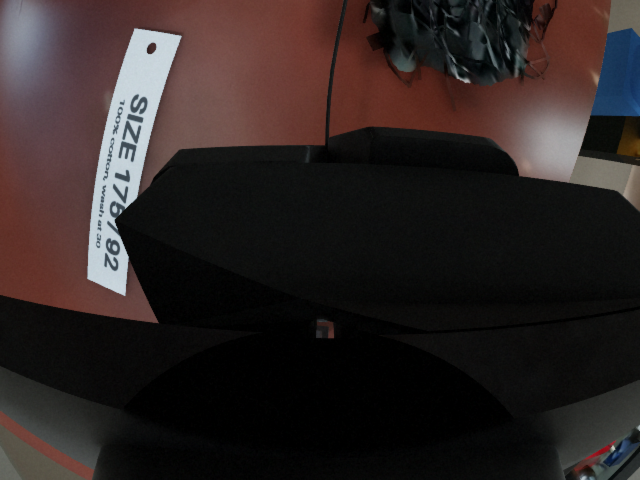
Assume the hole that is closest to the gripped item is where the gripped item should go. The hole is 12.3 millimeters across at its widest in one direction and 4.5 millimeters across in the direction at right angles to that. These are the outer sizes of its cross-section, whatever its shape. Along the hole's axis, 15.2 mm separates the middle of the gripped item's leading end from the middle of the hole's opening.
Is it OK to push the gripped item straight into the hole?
Not yet. Tilt the gripped item's back end 2 degrees right and 8 degrees closer to the camera, pivoting on its leading end. Twist it 3 degrees clockwise, as seen from its back end. Shift the gripped item 3.3 mm left and 2.5 mm farther from the camera. Then slide it straight in.
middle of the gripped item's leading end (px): (317, 320)
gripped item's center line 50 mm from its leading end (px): (324, 224)
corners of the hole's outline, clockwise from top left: (296, 328), (320, 331), (320, 338), (295, 335)
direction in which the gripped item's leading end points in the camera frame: [-0.06, 0.86, 0.50]
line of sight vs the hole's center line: 35 degrees
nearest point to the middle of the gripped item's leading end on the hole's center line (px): (310, 315)
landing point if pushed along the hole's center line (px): (314, 338)
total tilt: 8 degrees
